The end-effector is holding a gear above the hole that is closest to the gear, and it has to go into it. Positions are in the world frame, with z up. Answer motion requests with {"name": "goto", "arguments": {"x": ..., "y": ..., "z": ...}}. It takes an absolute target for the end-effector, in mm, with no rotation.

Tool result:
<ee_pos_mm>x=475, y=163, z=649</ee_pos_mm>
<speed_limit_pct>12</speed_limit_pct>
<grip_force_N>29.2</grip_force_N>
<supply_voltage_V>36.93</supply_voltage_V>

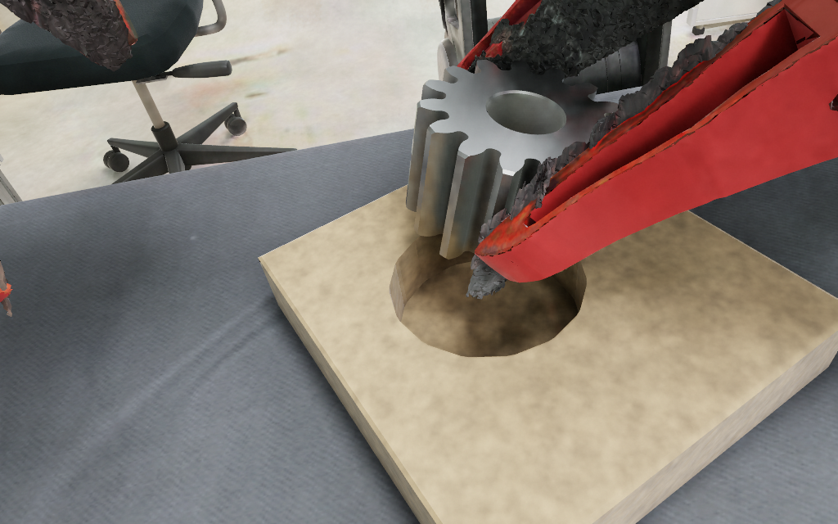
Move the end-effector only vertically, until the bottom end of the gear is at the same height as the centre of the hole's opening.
{"name": "goto", "arguments": {"x": 475, "y": 163, "z": 640}}
